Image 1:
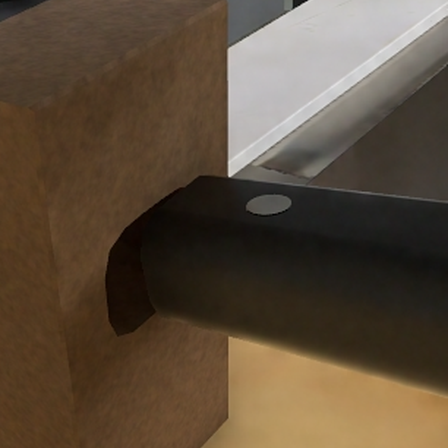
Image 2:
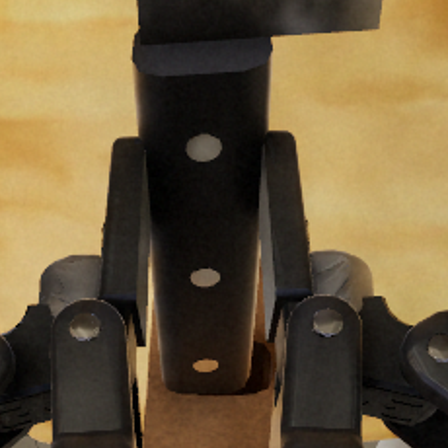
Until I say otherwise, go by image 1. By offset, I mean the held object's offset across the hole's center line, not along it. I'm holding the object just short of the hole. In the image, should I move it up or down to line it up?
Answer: down
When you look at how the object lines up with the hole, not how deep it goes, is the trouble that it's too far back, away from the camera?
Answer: Yes
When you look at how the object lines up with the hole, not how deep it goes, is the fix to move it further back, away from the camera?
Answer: No
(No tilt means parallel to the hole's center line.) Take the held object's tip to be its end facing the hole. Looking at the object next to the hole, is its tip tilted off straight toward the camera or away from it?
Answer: Its tip is tilted off away from the camera.
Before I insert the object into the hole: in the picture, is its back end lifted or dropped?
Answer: Lifted
